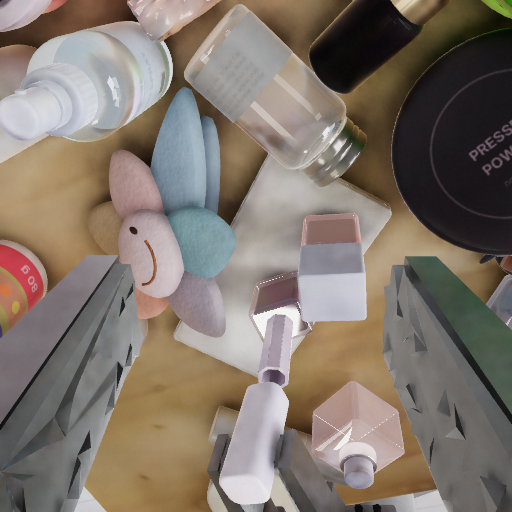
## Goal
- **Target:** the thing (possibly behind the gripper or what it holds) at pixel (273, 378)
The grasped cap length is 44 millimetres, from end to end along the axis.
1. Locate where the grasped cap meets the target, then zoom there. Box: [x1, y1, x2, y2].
[120, 292, 340, 512]
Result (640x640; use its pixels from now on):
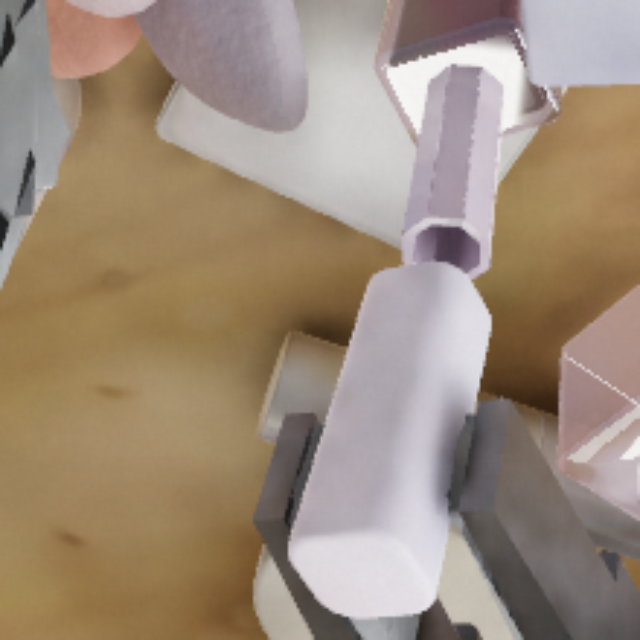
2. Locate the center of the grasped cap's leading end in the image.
(429, 303)
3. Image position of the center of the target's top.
(445, 251)
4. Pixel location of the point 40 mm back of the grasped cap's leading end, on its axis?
(366, 552)
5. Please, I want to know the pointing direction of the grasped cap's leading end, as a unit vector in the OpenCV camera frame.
[0.21, -0.52, 0.83]
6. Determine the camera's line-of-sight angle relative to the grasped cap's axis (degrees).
48°
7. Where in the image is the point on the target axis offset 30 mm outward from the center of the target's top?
(424, 405)
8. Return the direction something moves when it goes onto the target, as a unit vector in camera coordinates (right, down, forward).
[0.12, -0.48, 0.87]
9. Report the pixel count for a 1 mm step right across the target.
6.5
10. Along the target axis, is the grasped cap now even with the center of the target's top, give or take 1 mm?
no
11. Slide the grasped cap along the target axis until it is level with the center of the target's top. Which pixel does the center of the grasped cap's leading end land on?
(440, 230)
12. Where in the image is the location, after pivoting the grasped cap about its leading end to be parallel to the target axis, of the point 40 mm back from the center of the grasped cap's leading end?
(395, 546)
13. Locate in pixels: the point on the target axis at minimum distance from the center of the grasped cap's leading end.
(435, 325)
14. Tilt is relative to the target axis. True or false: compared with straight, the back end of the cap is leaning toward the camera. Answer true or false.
false
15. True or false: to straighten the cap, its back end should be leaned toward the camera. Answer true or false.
true
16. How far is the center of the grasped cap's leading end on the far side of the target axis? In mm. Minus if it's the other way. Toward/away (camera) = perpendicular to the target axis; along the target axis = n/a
-4
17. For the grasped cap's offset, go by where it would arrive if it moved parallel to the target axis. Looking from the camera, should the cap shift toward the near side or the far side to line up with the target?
Far side
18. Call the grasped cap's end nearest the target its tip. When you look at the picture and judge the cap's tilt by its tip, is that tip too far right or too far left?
The tip is too far right.
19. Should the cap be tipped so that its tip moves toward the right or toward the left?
Its tip should move toward the left.
